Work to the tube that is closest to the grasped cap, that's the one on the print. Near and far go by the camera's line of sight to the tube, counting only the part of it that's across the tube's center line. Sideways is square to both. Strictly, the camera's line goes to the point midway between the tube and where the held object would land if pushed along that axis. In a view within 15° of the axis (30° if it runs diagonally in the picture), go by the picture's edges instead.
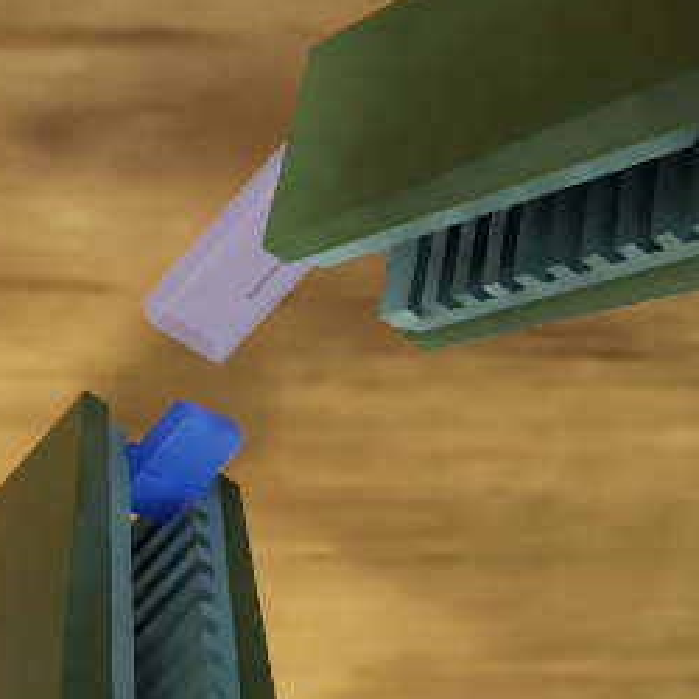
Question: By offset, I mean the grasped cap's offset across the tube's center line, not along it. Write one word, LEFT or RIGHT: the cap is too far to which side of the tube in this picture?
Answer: RIGHT

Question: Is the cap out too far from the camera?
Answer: No

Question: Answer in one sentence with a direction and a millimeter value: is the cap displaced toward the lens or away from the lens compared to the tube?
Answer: It is displaced 3.0 mm toward the lens.

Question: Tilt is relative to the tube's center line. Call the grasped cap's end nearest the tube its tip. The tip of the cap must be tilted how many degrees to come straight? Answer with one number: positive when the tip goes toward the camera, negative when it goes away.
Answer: +5°

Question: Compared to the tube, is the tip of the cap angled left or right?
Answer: Left.

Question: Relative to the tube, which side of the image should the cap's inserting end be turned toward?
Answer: Right

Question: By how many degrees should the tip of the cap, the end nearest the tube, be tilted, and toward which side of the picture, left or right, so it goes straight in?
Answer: 3° to the right
